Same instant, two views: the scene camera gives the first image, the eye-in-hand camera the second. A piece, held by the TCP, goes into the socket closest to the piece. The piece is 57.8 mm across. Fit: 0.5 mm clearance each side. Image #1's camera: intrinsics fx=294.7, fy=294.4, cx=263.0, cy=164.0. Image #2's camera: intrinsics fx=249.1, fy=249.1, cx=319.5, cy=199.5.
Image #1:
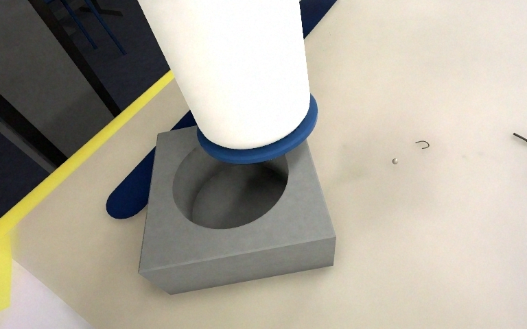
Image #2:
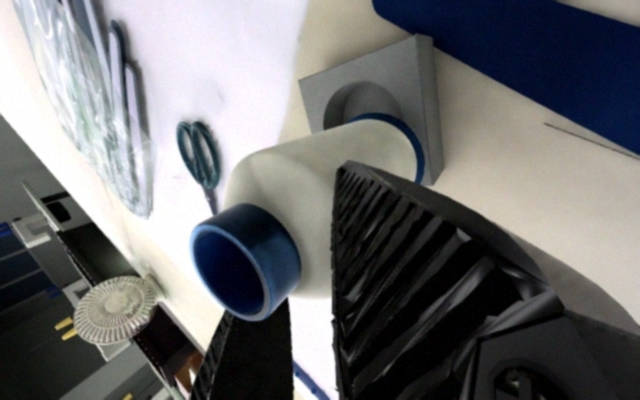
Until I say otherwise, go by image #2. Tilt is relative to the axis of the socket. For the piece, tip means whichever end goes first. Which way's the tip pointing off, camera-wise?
Away from the camera.

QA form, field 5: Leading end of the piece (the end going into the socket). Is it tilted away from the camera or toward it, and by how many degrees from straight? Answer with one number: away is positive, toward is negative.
6.3°

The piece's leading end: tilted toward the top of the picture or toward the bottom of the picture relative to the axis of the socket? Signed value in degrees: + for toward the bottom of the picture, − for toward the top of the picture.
0.4

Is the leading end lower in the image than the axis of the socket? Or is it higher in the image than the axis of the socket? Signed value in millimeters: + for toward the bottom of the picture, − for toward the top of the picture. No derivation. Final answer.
22.6

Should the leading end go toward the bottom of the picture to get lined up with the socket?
no

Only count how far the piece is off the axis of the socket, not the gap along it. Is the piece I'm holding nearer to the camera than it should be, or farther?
It's nearer than it should be.
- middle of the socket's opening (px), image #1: (229, 174)
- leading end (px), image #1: (256, 120)
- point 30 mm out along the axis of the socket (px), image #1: (212, 132)
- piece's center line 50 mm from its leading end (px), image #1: (225, 11)
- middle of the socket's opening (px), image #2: (359, 129)
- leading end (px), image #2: (373, 163)
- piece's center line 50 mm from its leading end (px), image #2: (336, 191)
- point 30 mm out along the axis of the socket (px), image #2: (336, 140)
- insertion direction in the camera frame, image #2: [0.57, -0.41, 0.71]
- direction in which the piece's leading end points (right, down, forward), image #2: [0.49, -0.37, 0.79]
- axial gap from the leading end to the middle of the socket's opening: 18.6 mm
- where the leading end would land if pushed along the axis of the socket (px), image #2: (385, 154)
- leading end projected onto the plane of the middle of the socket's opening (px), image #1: (262, 145)

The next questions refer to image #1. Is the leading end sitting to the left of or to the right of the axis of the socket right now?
right

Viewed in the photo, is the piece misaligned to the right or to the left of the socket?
Right
